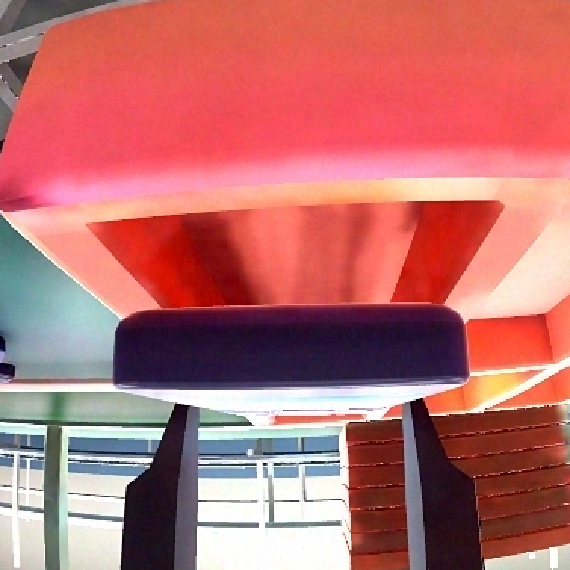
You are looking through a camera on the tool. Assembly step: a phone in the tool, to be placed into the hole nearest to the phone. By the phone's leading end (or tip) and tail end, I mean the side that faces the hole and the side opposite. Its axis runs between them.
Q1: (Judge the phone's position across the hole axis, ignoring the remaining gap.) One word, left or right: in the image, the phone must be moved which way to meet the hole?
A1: right
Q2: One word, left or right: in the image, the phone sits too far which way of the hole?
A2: left
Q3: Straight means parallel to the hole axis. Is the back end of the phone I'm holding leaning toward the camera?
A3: No.
